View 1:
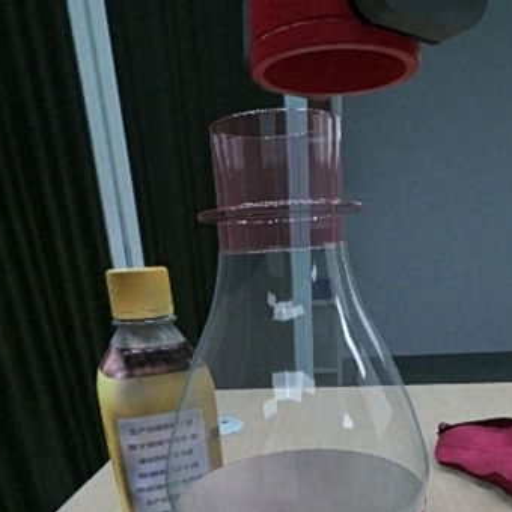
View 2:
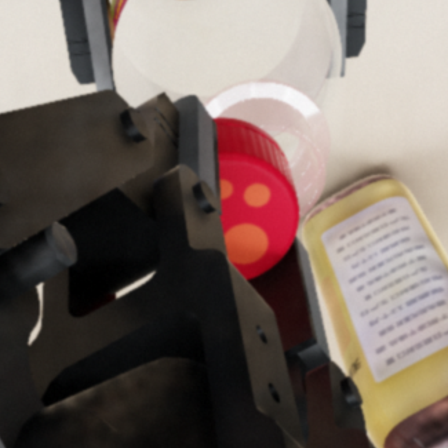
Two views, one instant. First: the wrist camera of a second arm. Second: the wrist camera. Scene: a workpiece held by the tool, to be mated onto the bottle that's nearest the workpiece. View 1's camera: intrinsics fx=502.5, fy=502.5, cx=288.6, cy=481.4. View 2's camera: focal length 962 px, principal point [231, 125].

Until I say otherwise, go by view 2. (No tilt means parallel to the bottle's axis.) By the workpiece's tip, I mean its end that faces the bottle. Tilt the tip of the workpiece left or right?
Left
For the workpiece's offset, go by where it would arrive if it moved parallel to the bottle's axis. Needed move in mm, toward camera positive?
-5 mm
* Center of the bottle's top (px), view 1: [275, 123]
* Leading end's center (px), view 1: [334, 74]
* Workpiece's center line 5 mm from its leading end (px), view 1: [334, 38]
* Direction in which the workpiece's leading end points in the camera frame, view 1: [0.02, 0.91, 0.42]
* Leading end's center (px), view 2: [218, 183]
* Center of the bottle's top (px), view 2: [268, 179]
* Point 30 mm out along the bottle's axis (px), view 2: [292, 253]
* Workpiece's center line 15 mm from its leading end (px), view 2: [224, 220]
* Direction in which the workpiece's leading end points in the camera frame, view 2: [-0.08, -0.41, 0.91]
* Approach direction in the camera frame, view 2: [-0.11, -0.40, 0.91]
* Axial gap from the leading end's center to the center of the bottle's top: 6 mm
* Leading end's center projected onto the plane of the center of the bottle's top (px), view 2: [215, 169]
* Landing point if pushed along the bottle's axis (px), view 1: [334, 116]
